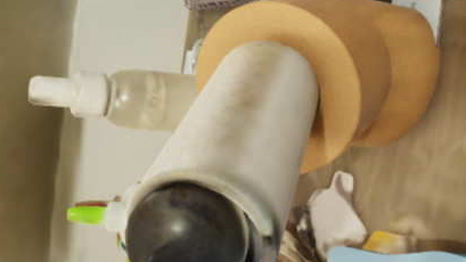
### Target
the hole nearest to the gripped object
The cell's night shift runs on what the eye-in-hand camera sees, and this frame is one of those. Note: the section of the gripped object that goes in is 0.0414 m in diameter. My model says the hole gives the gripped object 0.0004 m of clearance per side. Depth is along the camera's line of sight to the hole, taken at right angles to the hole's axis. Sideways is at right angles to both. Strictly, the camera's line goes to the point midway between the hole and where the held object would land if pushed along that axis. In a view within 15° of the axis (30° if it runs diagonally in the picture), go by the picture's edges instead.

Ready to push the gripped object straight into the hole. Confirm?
No. Swing the gripped object's rear end 15.2 deg toward the top of the picture and 9.5 deg to the far side, pivoting on its leading end. Shift the gripped object 2 mm toward the bottom of the picture and 3 mm to the far side. Then push it straight in.
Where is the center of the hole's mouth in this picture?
(270,90)
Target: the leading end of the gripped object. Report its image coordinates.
(266,88)
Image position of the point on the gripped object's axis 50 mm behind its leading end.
(240,149)
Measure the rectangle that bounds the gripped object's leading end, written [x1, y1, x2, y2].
[215, 40, 319, 133]
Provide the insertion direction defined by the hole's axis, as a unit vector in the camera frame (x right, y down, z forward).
[0.57, -0.22, 0.79]
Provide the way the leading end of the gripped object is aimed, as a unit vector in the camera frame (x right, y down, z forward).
[0.30, -0.36, 0.88]
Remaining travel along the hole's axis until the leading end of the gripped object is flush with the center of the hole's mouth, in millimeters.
8 mm
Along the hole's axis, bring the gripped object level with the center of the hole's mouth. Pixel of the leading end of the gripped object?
(274,83)
